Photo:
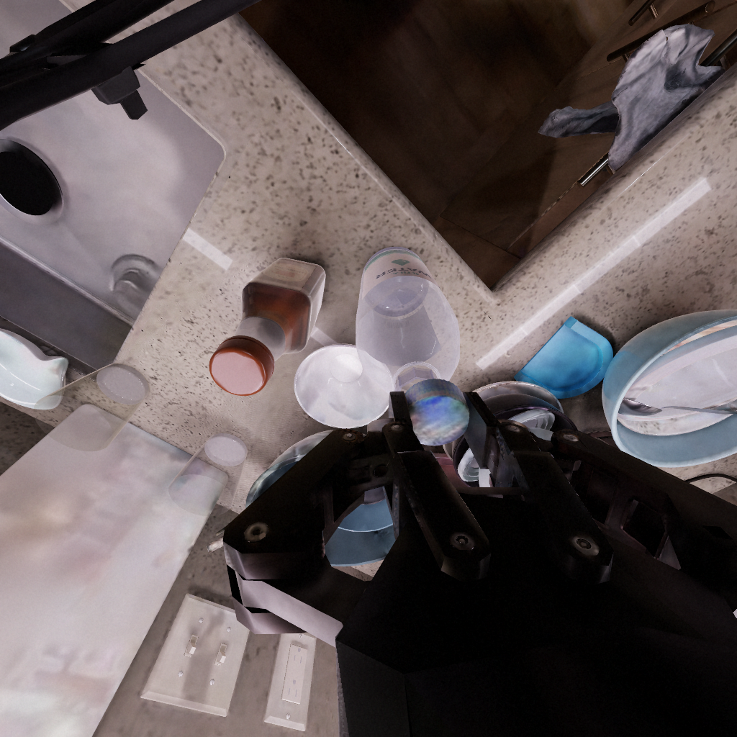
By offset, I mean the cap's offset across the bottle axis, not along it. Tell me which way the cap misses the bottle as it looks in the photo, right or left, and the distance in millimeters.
Right, 6 millimeters

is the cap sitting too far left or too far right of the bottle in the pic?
too far right

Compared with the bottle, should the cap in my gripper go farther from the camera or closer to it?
It should go farther from the camera.

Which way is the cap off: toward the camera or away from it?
Toward the camera, 4 mm.
